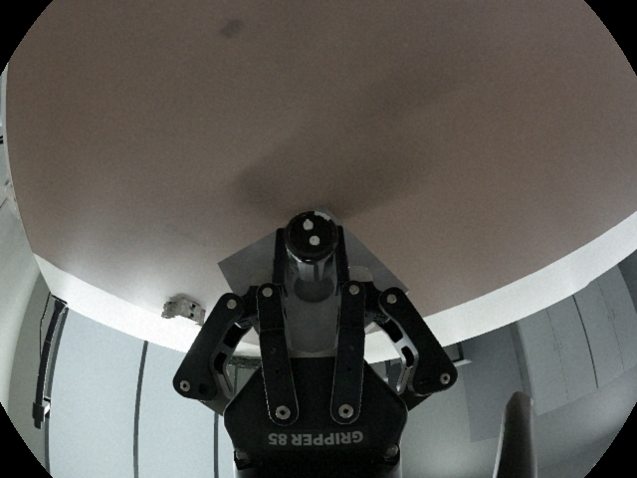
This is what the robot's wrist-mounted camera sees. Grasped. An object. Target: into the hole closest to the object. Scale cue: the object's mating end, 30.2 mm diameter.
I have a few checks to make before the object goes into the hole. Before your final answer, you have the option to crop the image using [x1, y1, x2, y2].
[220, 190, 380, 350]
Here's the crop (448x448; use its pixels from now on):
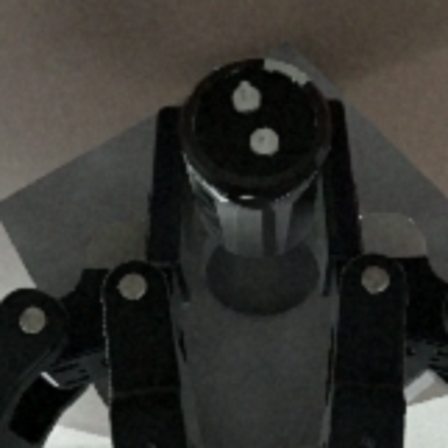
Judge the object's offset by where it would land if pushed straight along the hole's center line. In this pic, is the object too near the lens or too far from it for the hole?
Too far
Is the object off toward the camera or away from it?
away
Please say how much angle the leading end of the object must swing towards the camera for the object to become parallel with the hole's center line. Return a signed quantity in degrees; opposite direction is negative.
11
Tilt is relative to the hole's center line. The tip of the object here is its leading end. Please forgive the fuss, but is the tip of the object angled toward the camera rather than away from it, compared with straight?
No
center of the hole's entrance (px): (261, 260)
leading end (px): (258, 200)
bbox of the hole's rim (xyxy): [200, 208, 321, 316]
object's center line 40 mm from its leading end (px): (256, 129)
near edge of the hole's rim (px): (263, 316)
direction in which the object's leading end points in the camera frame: [-0.01, 0.44, 0.90]
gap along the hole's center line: 11.2 mm
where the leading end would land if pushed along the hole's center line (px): (259, 223)
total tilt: 11 deg
